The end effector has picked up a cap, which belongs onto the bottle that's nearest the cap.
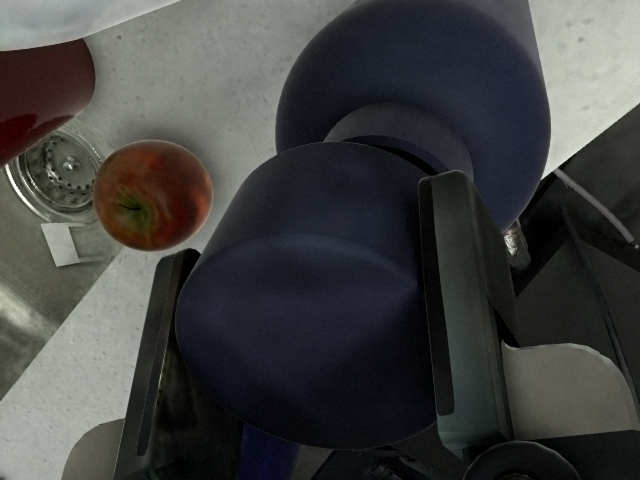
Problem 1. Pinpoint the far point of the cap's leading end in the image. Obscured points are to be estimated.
(313, 326)
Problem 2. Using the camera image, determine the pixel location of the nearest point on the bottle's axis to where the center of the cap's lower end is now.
(360, 267)
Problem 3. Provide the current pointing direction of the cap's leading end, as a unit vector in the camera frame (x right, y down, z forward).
[0.19, -0.58, 0.80]
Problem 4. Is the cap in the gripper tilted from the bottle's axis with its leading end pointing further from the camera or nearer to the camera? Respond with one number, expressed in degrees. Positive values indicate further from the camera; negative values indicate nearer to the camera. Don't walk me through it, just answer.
-4.4
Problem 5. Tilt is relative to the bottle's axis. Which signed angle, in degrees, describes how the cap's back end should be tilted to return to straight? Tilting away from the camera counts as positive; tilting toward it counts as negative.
-4.4°
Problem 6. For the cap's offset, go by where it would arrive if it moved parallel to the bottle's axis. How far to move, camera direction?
2.8 mm away from the camera.
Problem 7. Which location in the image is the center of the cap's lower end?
(344, 247)
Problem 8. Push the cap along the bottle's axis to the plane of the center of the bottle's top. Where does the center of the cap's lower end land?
(363, 202)
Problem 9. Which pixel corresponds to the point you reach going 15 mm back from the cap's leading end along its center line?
(329, 302)
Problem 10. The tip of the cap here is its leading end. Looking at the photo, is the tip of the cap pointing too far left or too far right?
It's pointing too far left.
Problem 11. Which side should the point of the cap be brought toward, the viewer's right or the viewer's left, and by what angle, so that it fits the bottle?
The viewer's right, 5.0°
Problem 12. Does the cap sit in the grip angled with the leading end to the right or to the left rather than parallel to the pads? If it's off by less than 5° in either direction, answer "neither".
neither
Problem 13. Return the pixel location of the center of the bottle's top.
(377, 220)
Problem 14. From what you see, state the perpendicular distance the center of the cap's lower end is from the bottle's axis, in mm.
4.8
